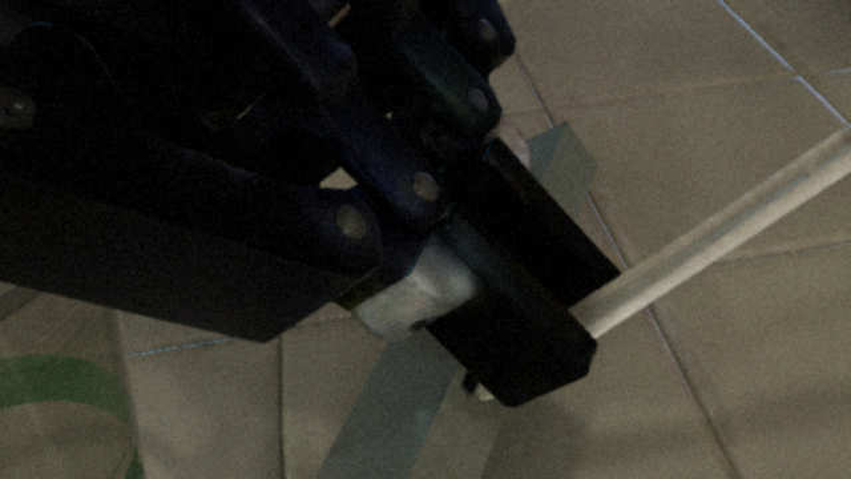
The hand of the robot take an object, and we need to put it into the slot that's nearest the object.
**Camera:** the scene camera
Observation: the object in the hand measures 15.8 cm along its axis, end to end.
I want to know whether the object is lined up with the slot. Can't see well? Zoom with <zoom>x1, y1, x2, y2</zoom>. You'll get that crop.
<zoom>330, 99, 710, 479</zoom>
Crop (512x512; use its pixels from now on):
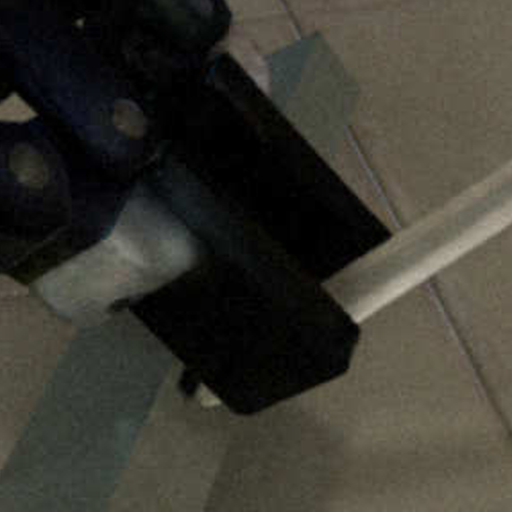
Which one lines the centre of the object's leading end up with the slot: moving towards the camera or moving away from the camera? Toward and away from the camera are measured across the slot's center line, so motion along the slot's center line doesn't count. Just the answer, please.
Away
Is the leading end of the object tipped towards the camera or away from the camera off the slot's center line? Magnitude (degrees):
Away, 8 deg
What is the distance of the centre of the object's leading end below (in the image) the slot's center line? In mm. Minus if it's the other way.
5.0
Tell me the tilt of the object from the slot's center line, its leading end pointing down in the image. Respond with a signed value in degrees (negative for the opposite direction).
12
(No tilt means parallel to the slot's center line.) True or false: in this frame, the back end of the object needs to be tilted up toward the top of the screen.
False
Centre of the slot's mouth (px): (200, 359)
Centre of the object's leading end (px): (200, 394)
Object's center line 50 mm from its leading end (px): (434, 238)
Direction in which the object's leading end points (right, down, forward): [-0.55, 0.50, 0.67]
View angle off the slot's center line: 53 deg
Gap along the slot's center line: 2.7 mm
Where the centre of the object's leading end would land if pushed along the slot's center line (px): (186, 398)
